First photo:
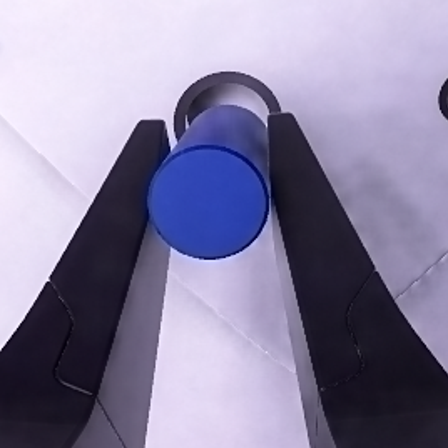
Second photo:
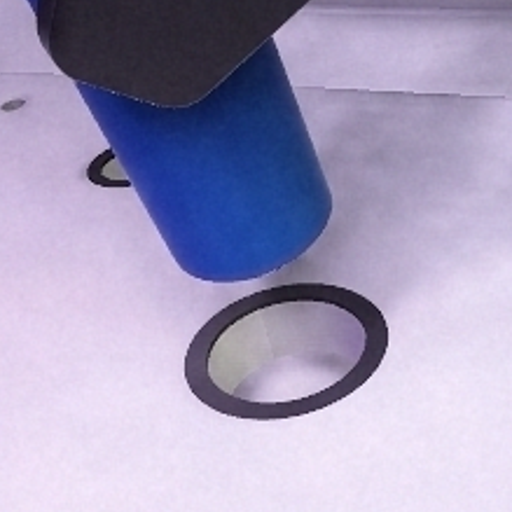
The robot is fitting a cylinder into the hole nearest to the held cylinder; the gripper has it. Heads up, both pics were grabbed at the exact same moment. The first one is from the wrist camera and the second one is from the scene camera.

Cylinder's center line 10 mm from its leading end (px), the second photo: (212, 138)
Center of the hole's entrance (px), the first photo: (228, 123)
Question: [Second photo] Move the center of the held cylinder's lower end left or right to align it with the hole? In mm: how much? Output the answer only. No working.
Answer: 0.0 mm
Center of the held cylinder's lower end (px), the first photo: (227, 146)
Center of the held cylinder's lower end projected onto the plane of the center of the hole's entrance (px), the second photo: (286, 348)
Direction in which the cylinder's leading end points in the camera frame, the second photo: [0.23, 0.57, 0.79]
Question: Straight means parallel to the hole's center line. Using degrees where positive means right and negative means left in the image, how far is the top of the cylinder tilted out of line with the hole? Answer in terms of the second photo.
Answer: -8°
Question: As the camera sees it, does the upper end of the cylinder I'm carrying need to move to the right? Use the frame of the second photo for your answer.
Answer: Yes
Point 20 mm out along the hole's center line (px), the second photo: (240, 181)
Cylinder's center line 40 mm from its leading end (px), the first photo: (212, 190)
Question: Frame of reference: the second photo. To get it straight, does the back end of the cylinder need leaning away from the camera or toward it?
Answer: Away from the camera
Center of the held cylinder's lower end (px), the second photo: (252, 224)
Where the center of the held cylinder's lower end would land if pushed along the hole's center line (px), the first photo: (226, 123)
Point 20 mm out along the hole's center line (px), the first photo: (229, 154)
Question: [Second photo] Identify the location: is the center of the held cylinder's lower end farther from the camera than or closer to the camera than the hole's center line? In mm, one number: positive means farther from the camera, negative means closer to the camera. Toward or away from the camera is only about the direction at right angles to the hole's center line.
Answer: -0.3
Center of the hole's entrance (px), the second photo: (285, 346)
